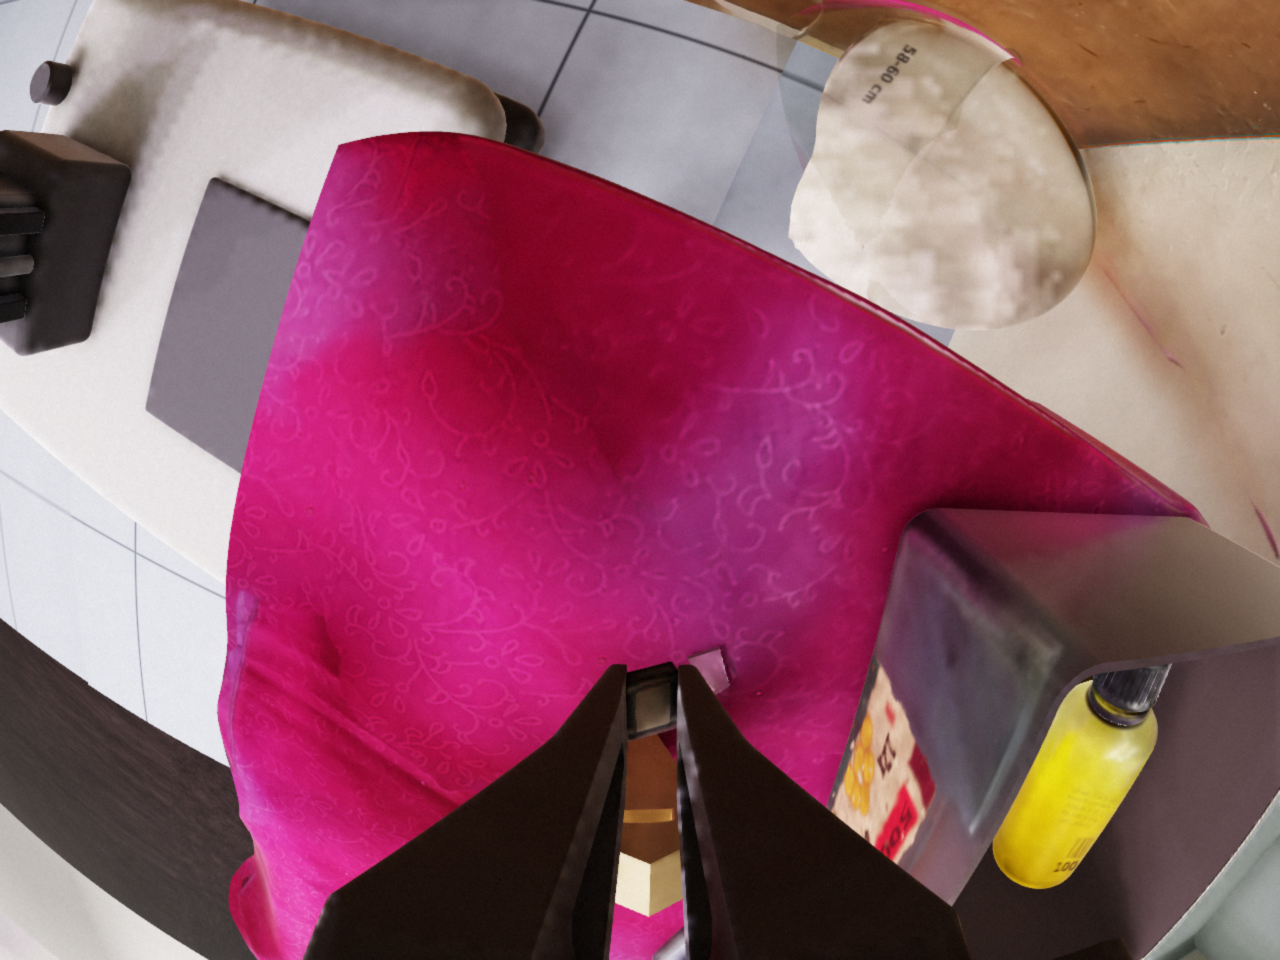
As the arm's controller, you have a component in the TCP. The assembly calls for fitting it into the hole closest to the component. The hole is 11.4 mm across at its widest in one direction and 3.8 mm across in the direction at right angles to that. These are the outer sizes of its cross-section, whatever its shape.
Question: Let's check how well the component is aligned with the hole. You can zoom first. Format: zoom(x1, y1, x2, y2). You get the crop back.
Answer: zoom(550, 620, 800, 870)
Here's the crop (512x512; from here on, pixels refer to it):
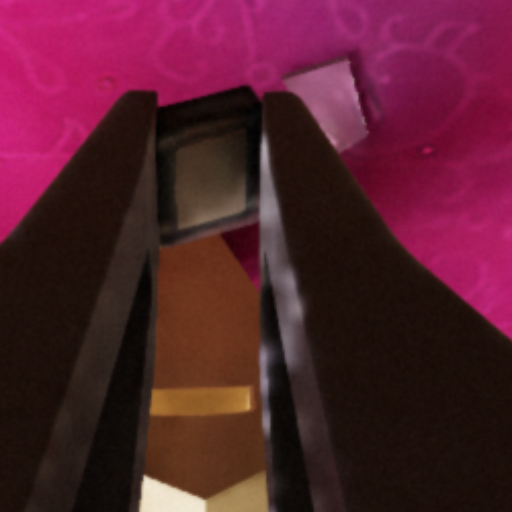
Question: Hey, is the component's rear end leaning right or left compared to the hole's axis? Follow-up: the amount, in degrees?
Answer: Left, 1 deg
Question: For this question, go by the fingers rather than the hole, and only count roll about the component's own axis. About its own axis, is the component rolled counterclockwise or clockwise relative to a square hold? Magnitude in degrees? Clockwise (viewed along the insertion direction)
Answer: Counterclockwise, 23 deg
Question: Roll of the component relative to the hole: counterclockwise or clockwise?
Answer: Counterclockwise
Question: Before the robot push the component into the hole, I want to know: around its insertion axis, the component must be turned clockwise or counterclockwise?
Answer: Clockwise
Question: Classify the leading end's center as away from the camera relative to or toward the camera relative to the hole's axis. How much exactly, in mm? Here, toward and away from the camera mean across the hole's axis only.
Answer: Toward, 1.8 mm
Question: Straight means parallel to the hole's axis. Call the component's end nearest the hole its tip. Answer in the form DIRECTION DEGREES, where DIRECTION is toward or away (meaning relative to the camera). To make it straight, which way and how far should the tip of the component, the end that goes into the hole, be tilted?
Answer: toward 4
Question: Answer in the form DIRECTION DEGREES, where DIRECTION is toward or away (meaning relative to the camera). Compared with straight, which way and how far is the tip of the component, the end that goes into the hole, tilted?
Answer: away 4
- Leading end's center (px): [205, 228]
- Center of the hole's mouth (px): [197, 401]
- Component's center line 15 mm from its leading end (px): [204, 113]
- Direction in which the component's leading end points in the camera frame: [0.01, 0.92, 0.39]
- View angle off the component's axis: 44 deg
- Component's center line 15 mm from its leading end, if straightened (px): [207, 105]
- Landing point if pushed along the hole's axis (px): [202, 413]
